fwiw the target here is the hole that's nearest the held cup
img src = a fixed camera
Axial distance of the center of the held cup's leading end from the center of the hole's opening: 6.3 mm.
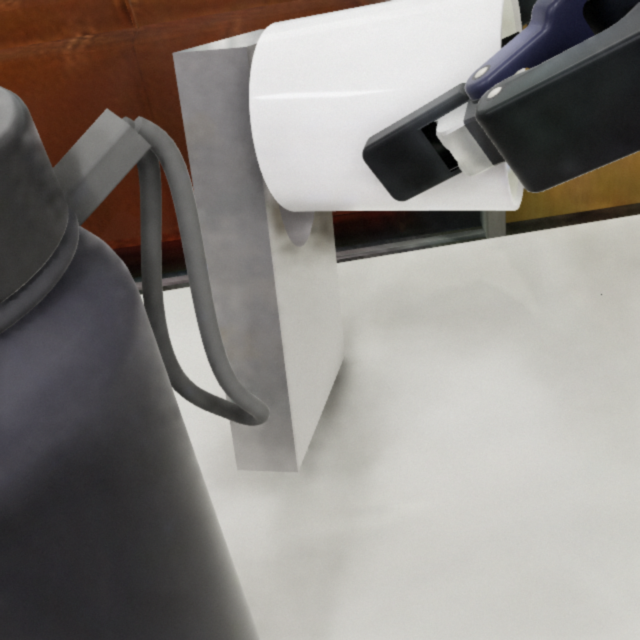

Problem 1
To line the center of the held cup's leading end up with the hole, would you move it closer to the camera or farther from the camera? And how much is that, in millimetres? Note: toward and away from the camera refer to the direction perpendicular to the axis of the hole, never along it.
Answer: Farther, 36.6 mm

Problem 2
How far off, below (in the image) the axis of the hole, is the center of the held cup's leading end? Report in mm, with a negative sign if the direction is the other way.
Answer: -15.1

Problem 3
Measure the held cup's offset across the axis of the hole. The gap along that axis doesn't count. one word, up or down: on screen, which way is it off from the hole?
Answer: up

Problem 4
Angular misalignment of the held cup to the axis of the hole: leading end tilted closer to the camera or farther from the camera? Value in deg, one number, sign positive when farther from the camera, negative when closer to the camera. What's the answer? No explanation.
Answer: 7.0

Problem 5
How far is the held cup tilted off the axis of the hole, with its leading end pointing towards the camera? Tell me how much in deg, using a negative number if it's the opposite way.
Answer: -7.0

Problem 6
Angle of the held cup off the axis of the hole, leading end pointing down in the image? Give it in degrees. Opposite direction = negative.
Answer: 1.5
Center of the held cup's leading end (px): (286, 119)
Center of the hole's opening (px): (297, 159)
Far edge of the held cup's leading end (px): (317, 119)
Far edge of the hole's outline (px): (316, 156)
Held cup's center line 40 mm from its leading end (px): (395, 109)
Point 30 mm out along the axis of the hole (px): (370, 156)
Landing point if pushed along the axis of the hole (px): (269, 120)
